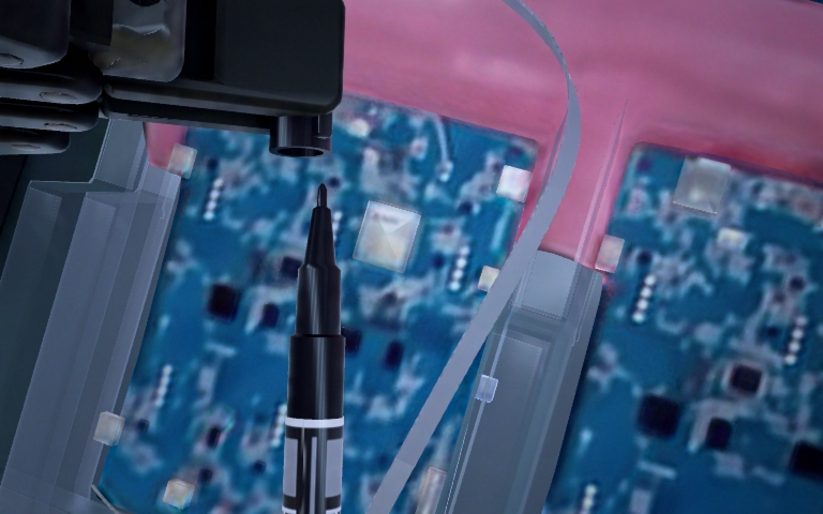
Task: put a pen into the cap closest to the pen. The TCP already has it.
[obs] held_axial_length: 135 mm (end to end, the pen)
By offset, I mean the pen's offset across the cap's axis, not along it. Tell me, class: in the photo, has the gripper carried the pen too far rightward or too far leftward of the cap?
It has carried it too far rightward.

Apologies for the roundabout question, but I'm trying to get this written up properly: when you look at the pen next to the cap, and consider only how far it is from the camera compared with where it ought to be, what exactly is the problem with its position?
It's too close to the camera
